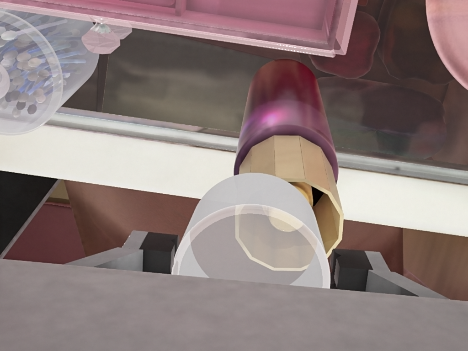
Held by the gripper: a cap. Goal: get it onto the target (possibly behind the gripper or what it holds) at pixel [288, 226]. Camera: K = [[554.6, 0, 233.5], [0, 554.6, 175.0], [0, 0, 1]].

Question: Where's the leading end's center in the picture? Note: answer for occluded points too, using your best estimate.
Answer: [253, 235]
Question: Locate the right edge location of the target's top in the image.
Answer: [344, 226]
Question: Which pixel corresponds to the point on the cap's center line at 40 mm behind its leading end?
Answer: [252, 275]
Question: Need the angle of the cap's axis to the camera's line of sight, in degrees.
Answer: 18 deg
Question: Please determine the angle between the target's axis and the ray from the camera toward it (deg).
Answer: 31 deg
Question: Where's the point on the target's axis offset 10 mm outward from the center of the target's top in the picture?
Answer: [289, 240]
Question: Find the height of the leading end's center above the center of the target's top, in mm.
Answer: 7 mm
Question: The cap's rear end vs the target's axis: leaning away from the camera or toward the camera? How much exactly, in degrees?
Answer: Toward, 14 deg
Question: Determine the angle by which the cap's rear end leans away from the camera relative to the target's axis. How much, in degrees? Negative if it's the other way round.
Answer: -14
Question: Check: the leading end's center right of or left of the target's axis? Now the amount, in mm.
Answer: Left, 14 mm
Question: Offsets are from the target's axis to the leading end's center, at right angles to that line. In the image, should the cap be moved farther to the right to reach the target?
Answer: Yes
